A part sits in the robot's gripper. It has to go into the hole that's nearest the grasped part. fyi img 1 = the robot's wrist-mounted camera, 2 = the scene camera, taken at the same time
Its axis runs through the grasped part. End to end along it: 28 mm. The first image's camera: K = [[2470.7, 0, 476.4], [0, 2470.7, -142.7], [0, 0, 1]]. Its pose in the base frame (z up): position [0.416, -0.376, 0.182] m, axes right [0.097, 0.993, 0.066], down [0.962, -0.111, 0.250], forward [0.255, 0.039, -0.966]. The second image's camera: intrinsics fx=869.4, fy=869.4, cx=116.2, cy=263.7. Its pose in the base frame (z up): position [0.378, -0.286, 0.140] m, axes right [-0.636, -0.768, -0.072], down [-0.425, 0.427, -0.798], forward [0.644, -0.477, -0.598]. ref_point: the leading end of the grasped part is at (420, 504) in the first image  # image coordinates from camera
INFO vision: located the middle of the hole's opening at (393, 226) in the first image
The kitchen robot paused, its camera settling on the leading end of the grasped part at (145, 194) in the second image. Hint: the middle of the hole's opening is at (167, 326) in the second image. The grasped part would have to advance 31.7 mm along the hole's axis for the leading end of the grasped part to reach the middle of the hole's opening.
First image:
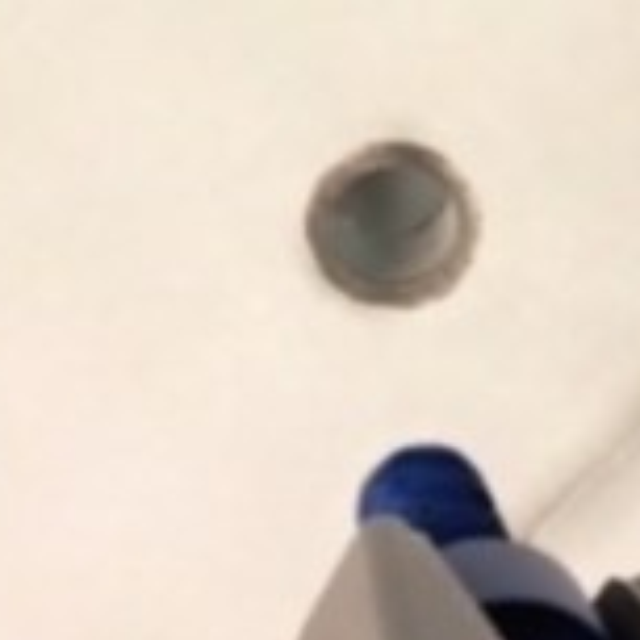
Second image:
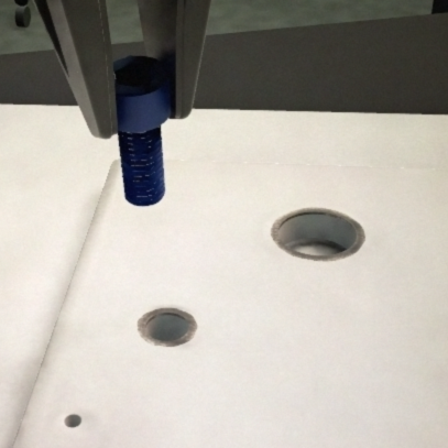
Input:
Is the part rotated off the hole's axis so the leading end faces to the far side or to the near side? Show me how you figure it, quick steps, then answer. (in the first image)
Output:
If it were straight, the part would be seen about 29° from end-on
It's seen about 23° from end-on
Its back end leans 29 - 23 = 6° to the near side, so its leading end points to the far side
So: Far side
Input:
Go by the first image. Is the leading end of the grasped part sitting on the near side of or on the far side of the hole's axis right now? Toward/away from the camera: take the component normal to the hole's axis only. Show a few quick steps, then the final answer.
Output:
The first image: leading end at (420, 504), hole at (393, 226)
The second image: leading end at (145, 194), hole at (167, 326)
Let g be the gap along the axis, d the offset away from the first image's camera, and s the offset to the right in the first image
s ≈ 0.2 mm
In the first image it looks 16.6 mm out along the axis: 0.39 g + 0.92 d = 16.6
In the second image it looks 26.2 mm out along the axis: 0.75 g + 0.51 d - 0.41 s = 26.2
Solving: g = 32.0 mm, d = 4.5 mm
So: Far side
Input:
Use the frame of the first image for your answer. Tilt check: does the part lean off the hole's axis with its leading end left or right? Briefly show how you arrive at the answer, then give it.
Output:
Leading end at (420, 504)
10 mm back along its center line: (447, 571)
If it were straight, that would be at (428, 593)
The difference has a component of 21.0 px right
At about 17.81 px/mm, that's 21.0 / 17.81 = 1.2 mm
Its back end leans asin(1.2 / 10) = 7° that way, so its leading end points left
So: Left
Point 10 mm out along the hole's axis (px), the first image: (398, 283)
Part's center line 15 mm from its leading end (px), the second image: (139, 134)
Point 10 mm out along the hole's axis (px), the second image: (165, 290)
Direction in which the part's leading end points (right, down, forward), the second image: [0.09, 0.69, 0.72]
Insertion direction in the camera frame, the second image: [0.07, 0.80, 0.60]
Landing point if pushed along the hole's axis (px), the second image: (152, 316)
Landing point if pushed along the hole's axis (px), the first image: (401, 284)
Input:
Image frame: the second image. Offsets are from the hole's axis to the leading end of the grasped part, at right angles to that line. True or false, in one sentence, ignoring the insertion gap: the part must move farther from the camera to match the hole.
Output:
False, it must not move farther from the camera.
